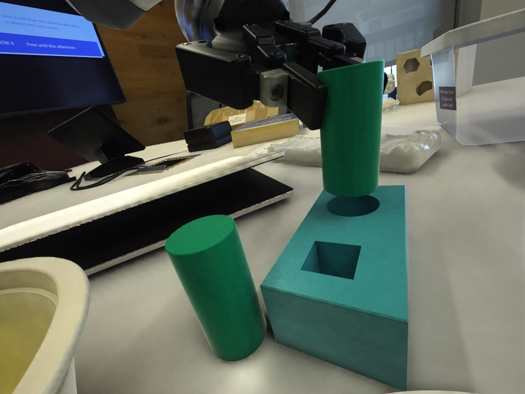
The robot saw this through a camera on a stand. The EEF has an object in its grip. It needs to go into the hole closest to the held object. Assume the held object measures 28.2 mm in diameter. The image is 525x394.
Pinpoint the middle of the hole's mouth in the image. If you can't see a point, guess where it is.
(351, 204)
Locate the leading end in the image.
(349, 186)
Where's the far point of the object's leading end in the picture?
(348, 176)
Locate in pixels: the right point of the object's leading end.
(378, 185)
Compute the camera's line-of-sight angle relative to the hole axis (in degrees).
63
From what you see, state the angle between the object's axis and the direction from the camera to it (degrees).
66
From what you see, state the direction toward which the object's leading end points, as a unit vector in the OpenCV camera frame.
[0.16, 0.89, 0.42]
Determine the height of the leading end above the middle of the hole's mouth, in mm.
12.9
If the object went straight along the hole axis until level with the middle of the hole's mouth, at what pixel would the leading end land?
(351, 206)
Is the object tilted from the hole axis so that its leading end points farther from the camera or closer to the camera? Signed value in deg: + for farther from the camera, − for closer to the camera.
2
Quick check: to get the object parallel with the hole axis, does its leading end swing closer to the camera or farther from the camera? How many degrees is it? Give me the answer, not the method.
2 deg closer
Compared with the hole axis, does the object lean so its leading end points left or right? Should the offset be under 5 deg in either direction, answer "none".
none
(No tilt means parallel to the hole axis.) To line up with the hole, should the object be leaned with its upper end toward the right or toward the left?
Its upper end should be leaned toward the left.
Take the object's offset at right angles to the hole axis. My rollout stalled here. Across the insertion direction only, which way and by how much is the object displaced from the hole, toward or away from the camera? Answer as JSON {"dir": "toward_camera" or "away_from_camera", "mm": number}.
{"dir": "toward_camera", "mm": 3.1}
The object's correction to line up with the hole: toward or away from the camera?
Away
